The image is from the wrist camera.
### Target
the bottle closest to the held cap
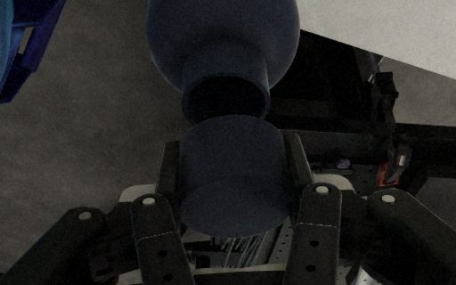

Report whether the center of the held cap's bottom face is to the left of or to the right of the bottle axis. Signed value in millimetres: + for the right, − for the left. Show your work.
Leading end at (231, 149), bottle at (226, 105)
Gap along the axis ≈ 17.8 mm
Pushed straight on, it lands at (230, 116)
Its miss has a component of 3.9 px to the right
Scale that way ≈ 2.42 px/mm
Offset = 3.9 / 2.42 = 1.6 mm
=> 1.6

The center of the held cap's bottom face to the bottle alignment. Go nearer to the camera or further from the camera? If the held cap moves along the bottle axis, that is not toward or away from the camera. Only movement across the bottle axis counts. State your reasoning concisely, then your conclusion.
Leading end at (231, 149), bottle at (226, 105)
Gap along the axis ≈ 17.8 mm
Pushed straight on, it lands at (230, 116)
Its miss has a component of 11.2 px further from the camera
Scale that way ≈ 1.67 px/mm
Offset = 11.2 / 1.67 = 6.7 mm
=> Nearer

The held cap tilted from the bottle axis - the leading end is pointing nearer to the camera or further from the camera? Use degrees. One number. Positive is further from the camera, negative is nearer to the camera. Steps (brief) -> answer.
If it were straight, the held cap would be seen about 51° from end-on
It's seen about 52° from end-on
Its tail end leans 52 - 51 = 1° further from the camera, so its leading end points nearer to the camera
=> -1

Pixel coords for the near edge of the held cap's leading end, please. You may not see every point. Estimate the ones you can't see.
(230, 113)

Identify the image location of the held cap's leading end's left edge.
(178, 152)

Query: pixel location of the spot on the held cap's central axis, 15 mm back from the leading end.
(234, 180)

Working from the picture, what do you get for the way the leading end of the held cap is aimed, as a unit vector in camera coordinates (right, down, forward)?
[-0.05, -0.77, 0.63]

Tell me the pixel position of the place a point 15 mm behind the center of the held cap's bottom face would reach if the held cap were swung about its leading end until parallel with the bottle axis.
(233, 180)

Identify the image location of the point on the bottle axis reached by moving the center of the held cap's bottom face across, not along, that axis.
(227, 138)
